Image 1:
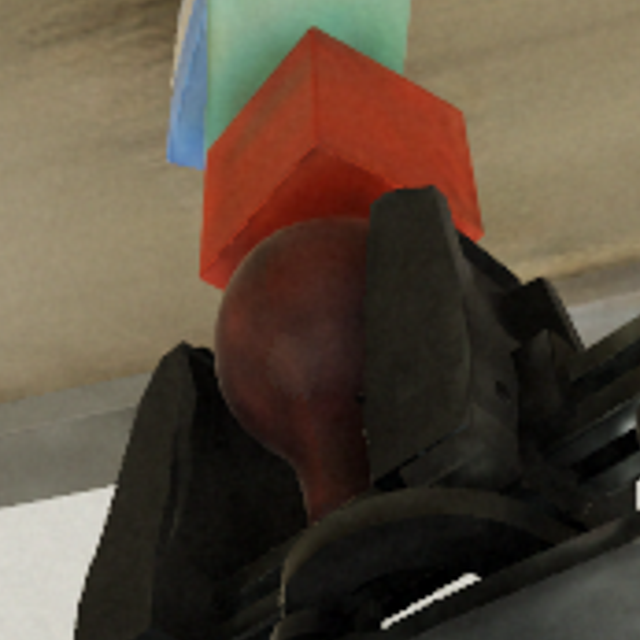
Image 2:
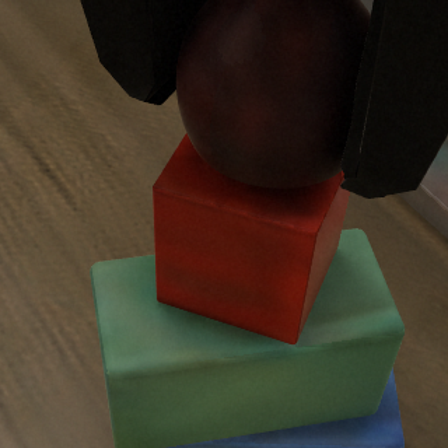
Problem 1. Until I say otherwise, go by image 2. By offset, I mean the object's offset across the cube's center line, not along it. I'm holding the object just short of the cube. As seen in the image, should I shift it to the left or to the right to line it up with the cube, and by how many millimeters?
To the left, 1.7 mm
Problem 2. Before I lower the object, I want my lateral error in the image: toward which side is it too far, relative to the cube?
The right.
